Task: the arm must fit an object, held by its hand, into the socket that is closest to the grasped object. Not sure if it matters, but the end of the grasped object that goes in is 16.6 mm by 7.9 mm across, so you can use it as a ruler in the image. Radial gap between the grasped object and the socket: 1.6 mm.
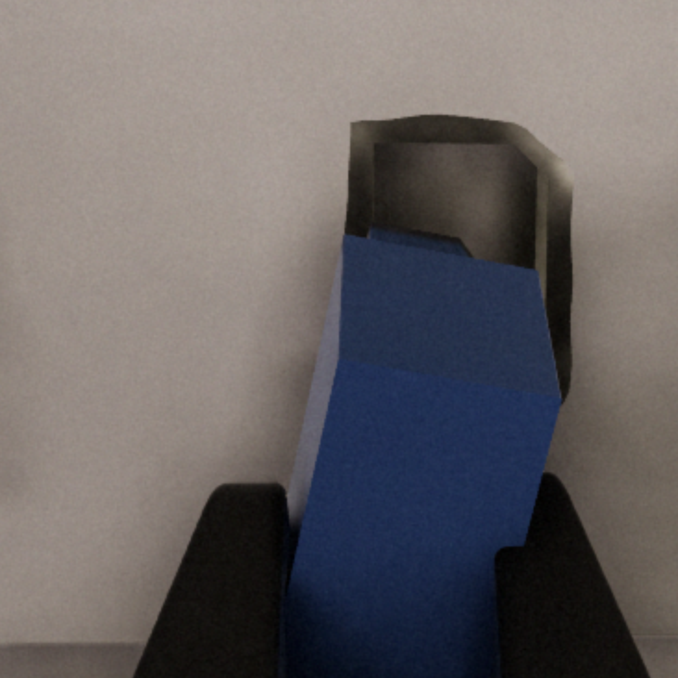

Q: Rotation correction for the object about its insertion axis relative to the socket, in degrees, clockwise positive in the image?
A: -11
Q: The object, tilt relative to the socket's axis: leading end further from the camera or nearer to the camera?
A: nearer
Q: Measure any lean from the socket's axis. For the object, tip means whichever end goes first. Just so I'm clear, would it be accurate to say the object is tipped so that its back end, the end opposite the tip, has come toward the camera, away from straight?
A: No
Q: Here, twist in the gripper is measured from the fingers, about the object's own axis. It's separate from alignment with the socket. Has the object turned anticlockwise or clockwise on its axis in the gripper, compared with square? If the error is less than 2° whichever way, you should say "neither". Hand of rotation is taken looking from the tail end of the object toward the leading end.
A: clockwise
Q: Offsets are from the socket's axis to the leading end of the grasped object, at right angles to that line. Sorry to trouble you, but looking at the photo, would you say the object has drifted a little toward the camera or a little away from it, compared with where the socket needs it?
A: away
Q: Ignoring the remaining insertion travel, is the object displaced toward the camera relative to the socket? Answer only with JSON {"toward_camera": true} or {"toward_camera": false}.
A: {"toward_camera": false}
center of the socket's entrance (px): (459, 288)
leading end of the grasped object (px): (404, 346)
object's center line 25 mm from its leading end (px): (409, 540)
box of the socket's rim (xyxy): [370, 142, 548, 429]
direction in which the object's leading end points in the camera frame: [-0.09, -0.35, 0.93]
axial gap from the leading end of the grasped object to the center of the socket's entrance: 1.7 mm
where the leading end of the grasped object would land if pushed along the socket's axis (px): (404, 338)
